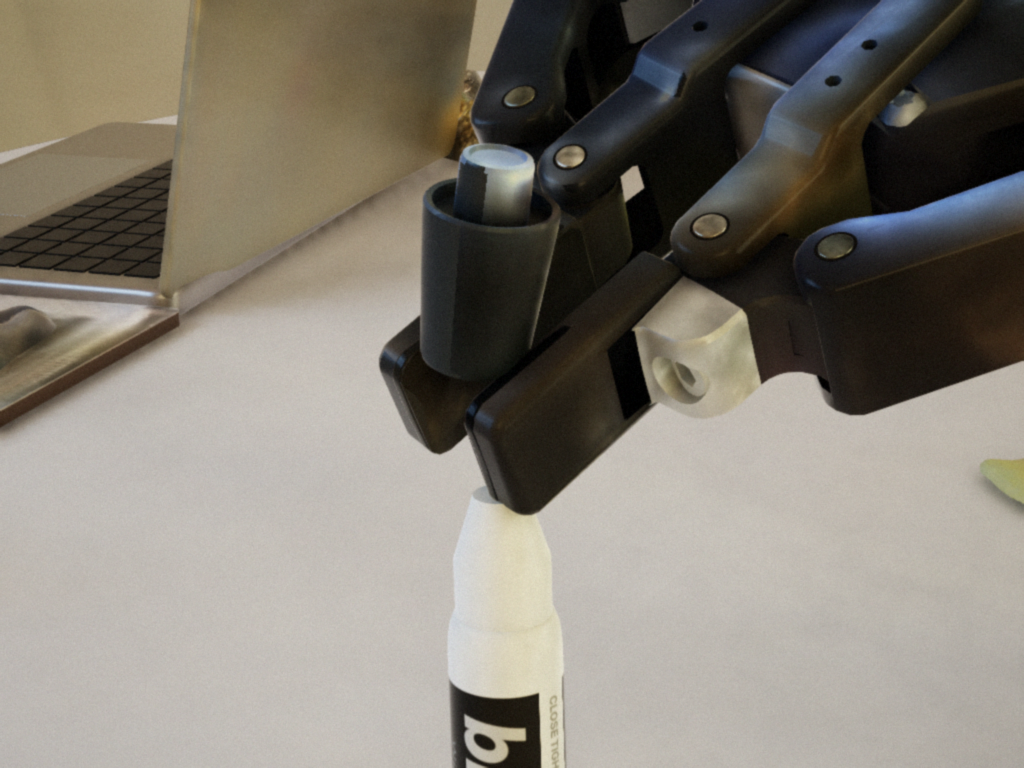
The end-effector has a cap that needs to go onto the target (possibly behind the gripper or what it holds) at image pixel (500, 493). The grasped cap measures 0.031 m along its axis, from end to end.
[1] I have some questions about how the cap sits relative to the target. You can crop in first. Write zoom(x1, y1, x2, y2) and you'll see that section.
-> zoom(240, 60, 800, 620)
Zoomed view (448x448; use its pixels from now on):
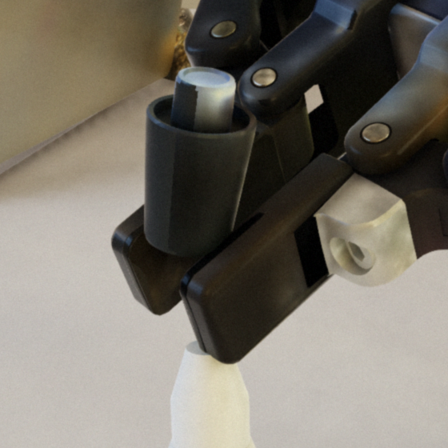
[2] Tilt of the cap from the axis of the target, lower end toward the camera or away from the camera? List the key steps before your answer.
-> If it were straight, the cap would be seen about 72° from end-on
It's seen about 64° from end-on
Its tail end leans 72 - 64 = 8° toward the camera, so its lower end points away from the camera
=> Away
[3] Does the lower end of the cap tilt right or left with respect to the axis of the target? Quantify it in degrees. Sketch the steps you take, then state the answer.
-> Lower end at (186, 238)
30 mm back along its center line: (206, 79)
If it were straight, that would be at (180, 70)
The difference has a component of 25.4 px right
At about 5.89 px/mm, that's 25.4 / 5.89 = 4.3 mm
Its tail end leans asin(4.3 / 30) = 8° that way, so its lower end points left
=> 8 deg left
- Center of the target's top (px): (208, 346)
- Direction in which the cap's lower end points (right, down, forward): [-0.12, 0.88, 0.45]
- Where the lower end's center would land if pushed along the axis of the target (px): (191, 346)
